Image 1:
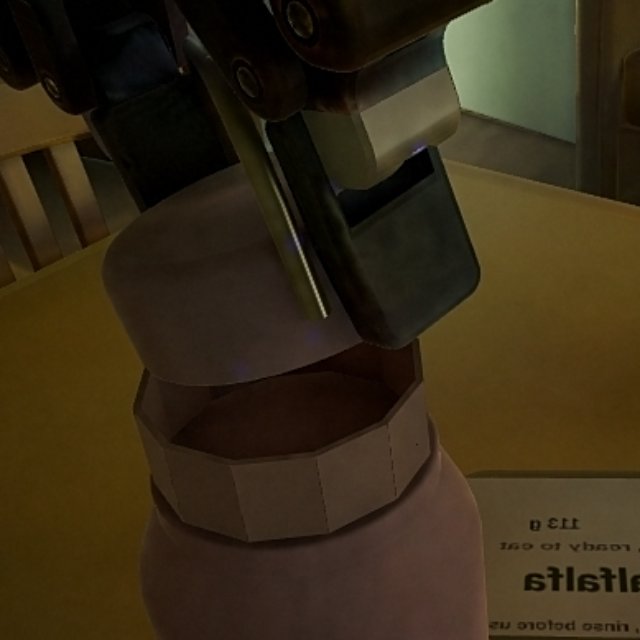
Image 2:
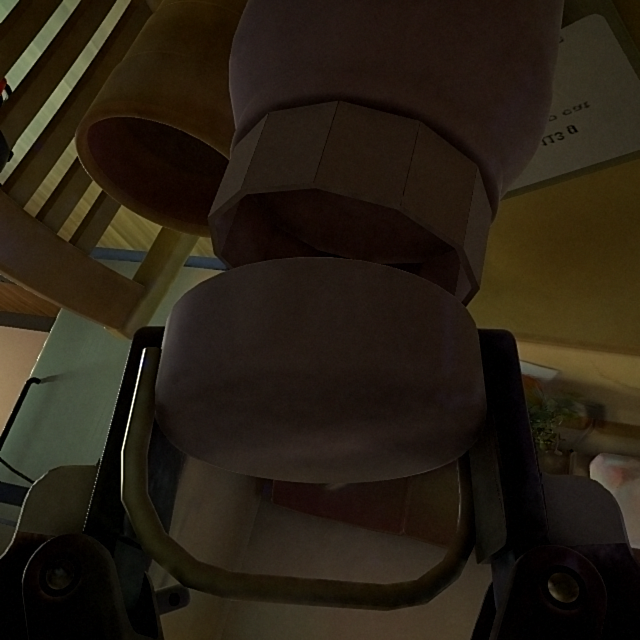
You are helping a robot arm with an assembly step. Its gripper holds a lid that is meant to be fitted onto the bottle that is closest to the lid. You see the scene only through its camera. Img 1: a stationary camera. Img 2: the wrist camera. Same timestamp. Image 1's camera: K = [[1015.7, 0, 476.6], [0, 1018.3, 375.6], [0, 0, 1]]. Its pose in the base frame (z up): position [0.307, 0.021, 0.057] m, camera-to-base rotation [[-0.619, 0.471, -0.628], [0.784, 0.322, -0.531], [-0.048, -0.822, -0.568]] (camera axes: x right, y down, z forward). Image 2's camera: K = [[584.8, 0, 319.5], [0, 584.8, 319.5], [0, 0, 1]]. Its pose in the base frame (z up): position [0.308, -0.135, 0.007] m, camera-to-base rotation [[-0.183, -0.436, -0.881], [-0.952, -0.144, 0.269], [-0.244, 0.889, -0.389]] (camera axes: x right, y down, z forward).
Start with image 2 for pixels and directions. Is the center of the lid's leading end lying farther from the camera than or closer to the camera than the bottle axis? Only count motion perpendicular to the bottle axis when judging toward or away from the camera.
farther

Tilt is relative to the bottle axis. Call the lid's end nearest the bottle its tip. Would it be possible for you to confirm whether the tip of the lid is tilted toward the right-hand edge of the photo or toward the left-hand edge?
It is tilted toward the left-hand edge.

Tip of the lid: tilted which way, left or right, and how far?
12° to the left

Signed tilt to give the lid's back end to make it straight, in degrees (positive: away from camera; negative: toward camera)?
+8°

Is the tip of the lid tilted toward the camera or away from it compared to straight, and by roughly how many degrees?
Away from the camera, 8°

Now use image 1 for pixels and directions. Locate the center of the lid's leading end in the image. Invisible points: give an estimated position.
(301, 295)

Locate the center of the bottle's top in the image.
(281, 372)

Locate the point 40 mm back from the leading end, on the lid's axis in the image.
(211, 77)

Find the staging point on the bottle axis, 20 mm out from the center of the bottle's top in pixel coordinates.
(262, 277)

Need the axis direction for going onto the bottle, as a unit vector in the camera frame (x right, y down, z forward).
[0.05, 0.82, 0.57]

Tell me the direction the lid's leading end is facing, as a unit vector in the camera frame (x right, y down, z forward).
[0.28, 0.83, 0.48]

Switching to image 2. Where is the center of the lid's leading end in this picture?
(321, 346)

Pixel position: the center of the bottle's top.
(338, 270)

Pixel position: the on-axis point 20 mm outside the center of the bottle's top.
(313, 365)

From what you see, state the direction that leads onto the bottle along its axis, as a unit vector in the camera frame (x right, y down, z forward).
[0.24, -0.89, 0.39]

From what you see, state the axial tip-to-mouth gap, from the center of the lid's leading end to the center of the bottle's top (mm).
13.7 mm

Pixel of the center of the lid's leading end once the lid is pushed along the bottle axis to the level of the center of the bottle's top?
(337, 286)

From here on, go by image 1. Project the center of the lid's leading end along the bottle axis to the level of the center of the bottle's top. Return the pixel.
(312, 358)
